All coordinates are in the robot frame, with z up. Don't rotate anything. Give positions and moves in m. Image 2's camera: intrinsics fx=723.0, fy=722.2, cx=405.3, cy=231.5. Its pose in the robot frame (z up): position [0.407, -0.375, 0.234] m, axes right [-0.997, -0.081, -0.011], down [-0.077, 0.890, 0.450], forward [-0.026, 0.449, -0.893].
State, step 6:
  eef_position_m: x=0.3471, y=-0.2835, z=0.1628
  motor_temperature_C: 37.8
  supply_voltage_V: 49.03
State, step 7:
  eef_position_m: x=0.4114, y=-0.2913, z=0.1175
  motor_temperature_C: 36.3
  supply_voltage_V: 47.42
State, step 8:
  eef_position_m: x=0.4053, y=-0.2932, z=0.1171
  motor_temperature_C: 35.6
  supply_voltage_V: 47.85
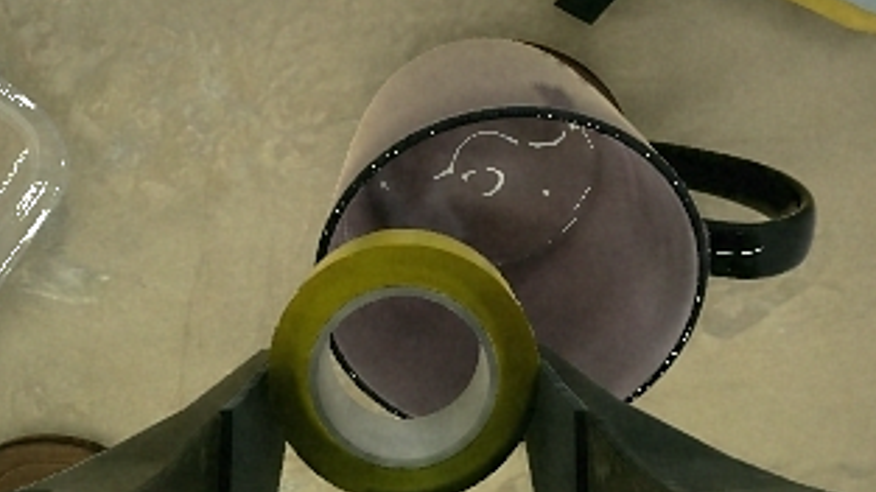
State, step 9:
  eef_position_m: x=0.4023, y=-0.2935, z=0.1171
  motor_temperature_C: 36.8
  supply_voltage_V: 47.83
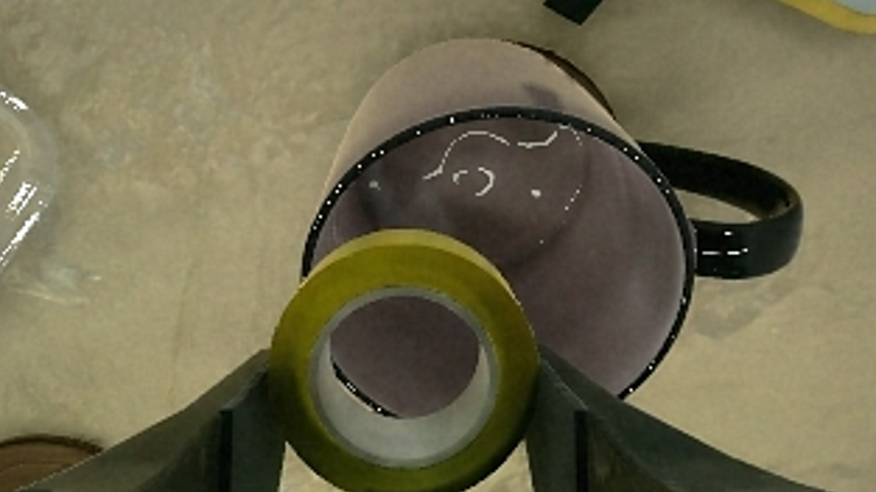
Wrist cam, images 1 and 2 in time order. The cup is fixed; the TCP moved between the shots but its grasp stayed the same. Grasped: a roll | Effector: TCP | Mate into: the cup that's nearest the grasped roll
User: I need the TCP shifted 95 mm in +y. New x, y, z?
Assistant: x=0.4023, y=-0.1985, z=0.1171
